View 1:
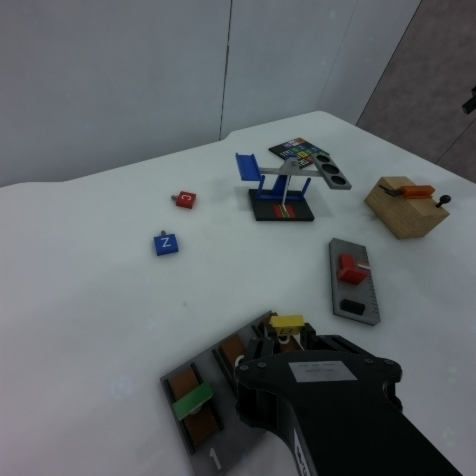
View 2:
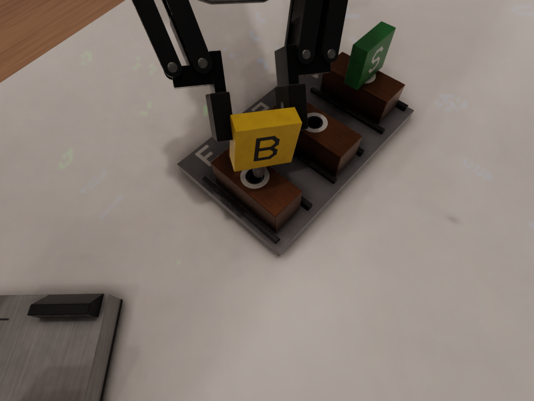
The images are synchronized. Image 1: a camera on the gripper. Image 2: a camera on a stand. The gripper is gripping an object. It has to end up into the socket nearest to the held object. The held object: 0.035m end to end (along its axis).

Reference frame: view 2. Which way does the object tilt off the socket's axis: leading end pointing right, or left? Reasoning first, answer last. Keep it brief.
Leading end at (258, 174)
30 mm back along its center line: (265, 128)
If it were straight, that would be at (254, 130)
The difference has a component of 11.2 px right
At about 2.58 px/mm, that's 11.2 / 2.58 = 4.3 mm
Its tail end leans asin(4.3 / 30) = 8° that way, so its leading end points left
=> Left
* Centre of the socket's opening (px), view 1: (282, 336)
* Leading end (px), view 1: (281, 334)
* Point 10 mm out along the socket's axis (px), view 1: (285, 332)
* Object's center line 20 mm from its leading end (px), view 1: (284, 327)
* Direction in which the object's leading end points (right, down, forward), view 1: [-0.01, 0.65, 0.76]
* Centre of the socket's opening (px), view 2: (254, 176)
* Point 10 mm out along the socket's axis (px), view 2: (253, 163)
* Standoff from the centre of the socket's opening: 2.0 mm
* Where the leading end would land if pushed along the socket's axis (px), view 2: (258, 176)
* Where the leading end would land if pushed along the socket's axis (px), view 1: (280, 335)
